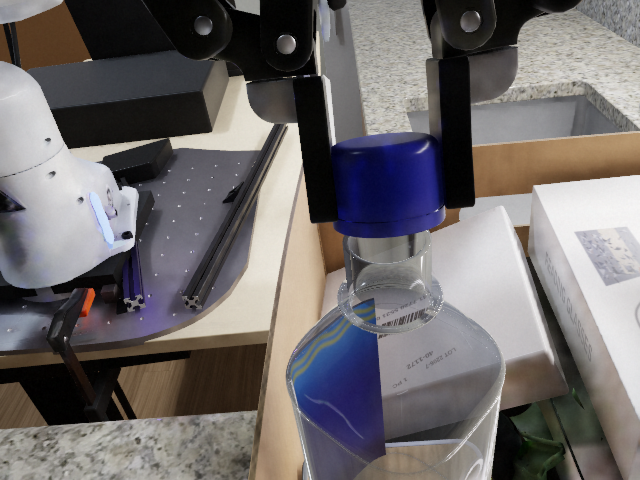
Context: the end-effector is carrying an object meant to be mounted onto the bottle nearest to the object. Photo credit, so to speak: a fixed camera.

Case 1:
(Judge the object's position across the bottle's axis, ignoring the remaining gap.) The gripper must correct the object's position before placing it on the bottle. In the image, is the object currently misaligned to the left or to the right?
To the right
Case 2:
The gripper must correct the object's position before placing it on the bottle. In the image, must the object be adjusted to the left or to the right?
To the left
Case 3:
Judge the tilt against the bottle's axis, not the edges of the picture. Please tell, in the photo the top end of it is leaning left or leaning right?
left
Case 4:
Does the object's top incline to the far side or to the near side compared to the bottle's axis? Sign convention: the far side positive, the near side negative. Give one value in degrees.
18
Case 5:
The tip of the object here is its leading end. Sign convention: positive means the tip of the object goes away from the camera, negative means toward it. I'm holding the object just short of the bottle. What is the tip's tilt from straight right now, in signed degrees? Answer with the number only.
-18
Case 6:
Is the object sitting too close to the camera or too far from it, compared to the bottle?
Too close
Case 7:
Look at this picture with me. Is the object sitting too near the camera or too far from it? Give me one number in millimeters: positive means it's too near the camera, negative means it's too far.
+2 mm
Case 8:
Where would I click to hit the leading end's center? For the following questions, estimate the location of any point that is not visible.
(388,220)
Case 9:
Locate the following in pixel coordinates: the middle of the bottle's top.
(386,239)
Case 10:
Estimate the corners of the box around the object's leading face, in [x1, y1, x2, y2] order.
[333, 206, 445, 238]
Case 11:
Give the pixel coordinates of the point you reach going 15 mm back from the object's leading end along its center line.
(383,166)
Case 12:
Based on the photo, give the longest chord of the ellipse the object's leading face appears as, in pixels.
112
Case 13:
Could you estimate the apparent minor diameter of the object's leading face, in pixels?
31
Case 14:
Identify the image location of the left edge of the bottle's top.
(342,241)
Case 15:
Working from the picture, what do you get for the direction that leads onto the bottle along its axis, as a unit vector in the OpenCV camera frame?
[0.11, 0.81, 0.57]
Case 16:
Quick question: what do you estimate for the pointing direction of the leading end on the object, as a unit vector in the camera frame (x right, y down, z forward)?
[0.12, 0.95, 0.30]
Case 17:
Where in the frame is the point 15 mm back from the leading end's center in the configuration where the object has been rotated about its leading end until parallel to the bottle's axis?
(386,172)
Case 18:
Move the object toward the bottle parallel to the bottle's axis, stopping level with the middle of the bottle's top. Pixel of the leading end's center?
(389,242)
